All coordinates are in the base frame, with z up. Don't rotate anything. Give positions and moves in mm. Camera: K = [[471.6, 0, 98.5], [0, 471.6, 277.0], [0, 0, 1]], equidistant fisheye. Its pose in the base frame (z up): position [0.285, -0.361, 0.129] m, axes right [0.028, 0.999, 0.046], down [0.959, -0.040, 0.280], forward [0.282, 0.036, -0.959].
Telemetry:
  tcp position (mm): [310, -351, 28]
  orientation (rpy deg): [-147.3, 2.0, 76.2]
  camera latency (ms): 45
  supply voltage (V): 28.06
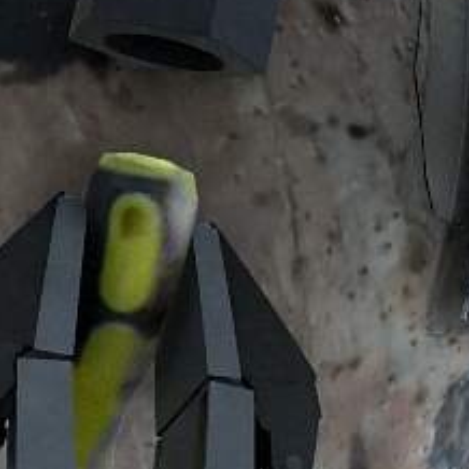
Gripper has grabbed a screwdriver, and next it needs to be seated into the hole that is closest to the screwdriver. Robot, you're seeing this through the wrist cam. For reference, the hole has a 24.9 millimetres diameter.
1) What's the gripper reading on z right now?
28 mm
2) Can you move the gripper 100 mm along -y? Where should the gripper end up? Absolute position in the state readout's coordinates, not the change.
[310, -451, 28]
